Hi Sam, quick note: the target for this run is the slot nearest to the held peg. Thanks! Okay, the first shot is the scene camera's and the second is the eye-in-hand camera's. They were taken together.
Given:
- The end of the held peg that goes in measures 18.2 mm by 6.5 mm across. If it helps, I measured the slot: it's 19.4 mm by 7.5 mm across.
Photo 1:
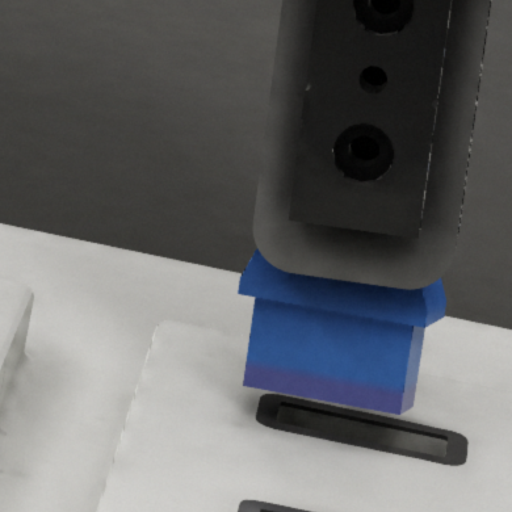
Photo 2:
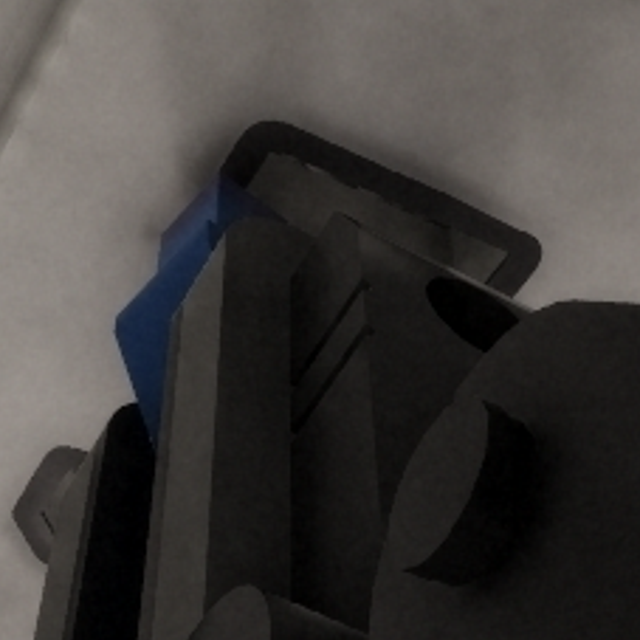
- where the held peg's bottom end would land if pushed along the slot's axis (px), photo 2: (293, 241)
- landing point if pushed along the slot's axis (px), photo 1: (321, 429)
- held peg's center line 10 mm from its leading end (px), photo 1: (340, 308)
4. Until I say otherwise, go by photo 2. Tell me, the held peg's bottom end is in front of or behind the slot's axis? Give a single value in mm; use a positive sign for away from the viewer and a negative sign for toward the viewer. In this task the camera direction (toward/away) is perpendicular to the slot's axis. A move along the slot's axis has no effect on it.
0.2
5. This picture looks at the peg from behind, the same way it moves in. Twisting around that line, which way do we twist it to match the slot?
Counterclockwise.
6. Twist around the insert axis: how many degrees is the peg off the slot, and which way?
11°, clockwise
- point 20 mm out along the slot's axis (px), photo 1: (397, 261)
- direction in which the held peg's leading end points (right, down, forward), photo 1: [-0.13, 0.98, 0.13]
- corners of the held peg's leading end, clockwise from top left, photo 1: (242, 385), (256, 377), (413, 407), (400, 415)
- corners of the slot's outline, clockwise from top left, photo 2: (272, 146), (513, 254), (457, 323), (222, 223)
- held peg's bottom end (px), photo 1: (328, 396)
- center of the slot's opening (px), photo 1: (362, 429)
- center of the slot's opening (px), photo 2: (368, 238)
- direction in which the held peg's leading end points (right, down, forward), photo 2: [0.00, -0.56, 0.83]
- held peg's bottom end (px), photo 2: (292, 277)
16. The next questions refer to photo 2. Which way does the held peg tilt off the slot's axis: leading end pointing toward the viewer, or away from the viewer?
away
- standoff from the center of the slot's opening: 3.9 mm
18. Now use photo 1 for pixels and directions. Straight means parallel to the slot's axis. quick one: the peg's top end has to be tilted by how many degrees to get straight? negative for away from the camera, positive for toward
+8°
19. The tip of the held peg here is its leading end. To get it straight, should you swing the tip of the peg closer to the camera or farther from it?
farther
